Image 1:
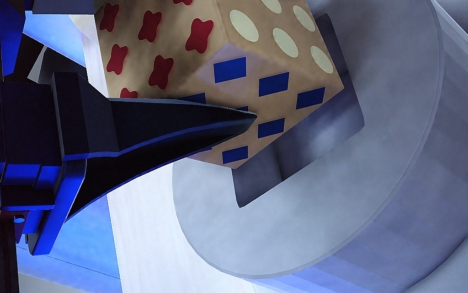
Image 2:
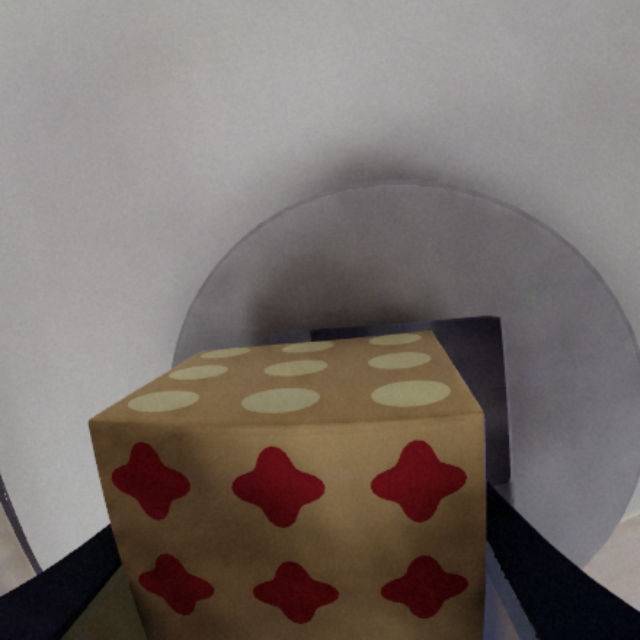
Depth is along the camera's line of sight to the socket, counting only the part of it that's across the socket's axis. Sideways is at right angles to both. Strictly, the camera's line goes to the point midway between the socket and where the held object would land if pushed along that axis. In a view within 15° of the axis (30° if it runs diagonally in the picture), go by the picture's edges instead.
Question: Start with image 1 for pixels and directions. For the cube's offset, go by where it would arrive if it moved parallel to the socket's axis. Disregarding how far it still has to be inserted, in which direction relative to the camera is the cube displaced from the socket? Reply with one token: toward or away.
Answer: away
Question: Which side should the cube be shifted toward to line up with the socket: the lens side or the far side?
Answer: the lens side
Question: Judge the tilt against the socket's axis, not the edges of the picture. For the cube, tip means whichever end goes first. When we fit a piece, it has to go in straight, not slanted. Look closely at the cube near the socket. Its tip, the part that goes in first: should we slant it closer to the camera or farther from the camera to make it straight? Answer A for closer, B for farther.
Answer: A
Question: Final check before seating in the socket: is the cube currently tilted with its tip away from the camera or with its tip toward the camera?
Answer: It is tilted with its tip 9° away from the camera.
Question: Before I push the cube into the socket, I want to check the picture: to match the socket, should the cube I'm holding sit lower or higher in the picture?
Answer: lower
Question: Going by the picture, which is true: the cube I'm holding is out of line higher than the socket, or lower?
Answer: higher
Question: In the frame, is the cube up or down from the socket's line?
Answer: It's up from the line in the frame.
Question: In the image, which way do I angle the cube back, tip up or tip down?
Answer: Tip down
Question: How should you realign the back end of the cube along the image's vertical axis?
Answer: Tilt it up
